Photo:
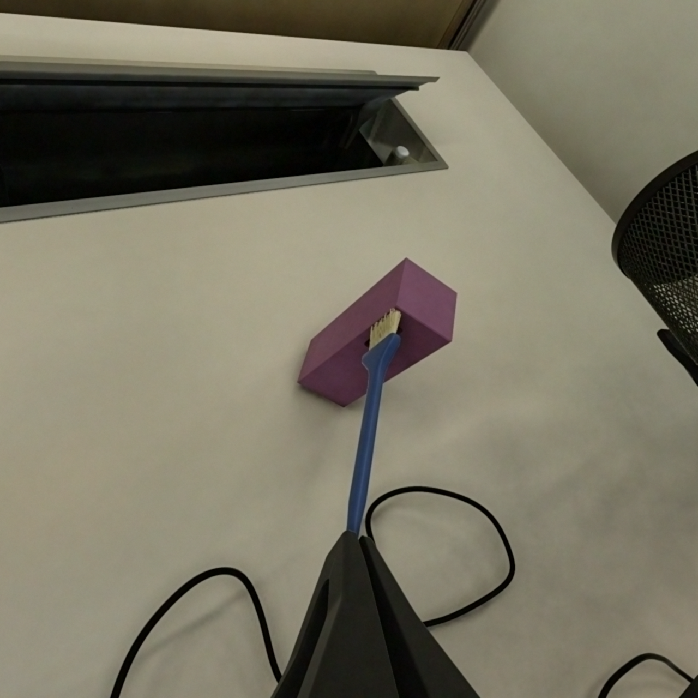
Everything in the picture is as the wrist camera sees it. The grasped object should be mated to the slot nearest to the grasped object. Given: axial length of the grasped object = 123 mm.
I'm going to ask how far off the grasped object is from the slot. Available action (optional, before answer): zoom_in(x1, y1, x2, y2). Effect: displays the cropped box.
zoom_in(230, 240, 500, 510)
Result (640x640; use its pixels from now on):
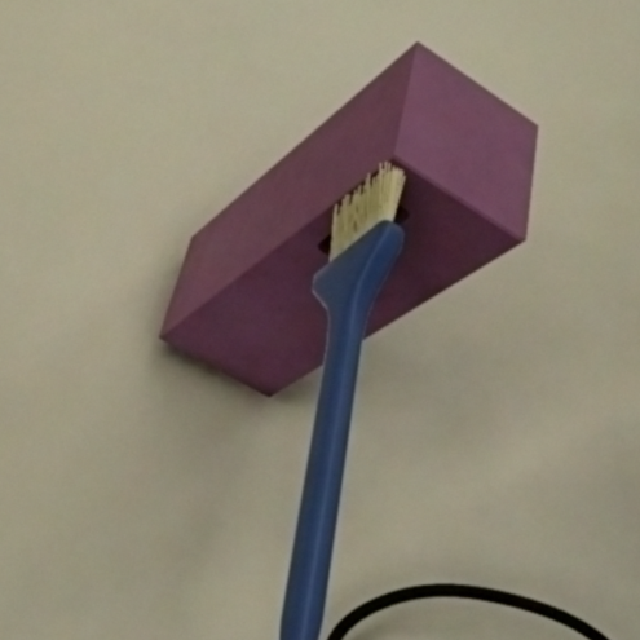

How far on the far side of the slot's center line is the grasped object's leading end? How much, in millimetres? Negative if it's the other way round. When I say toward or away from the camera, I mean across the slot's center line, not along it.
-15.5

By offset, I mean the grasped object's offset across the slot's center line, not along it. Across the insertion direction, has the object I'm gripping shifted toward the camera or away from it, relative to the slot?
It has shifted toward the camera.

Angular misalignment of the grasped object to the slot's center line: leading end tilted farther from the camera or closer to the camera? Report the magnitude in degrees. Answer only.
farther, 7°

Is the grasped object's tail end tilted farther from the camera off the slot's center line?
no

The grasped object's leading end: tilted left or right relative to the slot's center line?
left
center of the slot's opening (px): (362, 231)
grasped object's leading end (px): (367, 191)
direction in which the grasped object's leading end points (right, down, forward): [0.16, -0.71, 0.69]
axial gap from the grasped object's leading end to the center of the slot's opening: 2.8 mm
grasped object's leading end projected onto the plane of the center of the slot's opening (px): (370, 180)
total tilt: 7°
